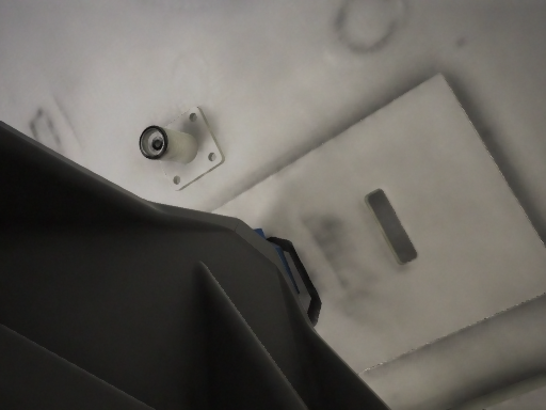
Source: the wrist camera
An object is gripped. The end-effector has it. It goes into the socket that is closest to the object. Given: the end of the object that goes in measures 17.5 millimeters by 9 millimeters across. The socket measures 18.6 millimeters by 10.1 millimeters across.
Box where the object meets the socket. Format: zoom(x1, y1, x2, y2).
zoom(190, 160, 380, 350)
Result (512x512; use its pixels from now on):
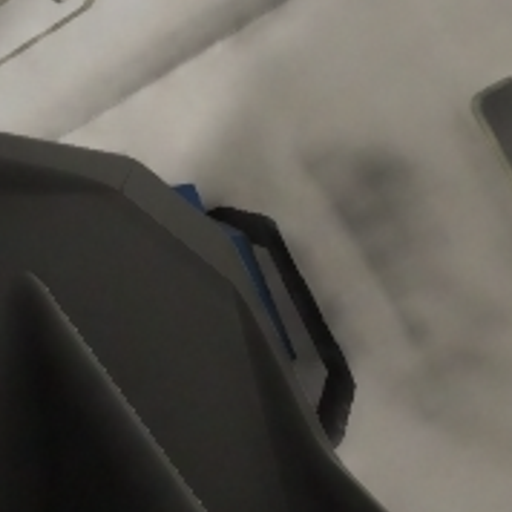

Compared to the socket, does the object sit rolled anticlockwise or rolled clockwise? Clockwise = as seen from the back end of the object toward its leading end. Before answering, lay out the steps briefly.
Across its leading end, its midline runs from (187, 219) to (265, 411)
Matched to the socket, that would run from (180, 223) to (272, 408)
So it's rolled about 5° clockwise
So: Clockwise

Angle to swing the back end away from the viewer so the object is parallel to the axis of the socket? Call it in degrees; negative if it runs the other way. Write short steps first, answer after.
If it were straight, the object would be seen about 24° from end-on
It's seen about 23° from end-on
Its back end leans 24 - 23 = 1° toward the viewer, so its leading end points away from the viewer
So: 1
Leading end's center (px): (226, 314)
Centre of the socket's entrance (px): (249, 334)
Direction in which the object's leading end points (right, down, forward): [0.36, -0.01, 0.93]
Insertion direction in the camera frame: [0.39, 0.01, 0.92]
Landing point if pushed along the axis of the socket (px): (243, 309)
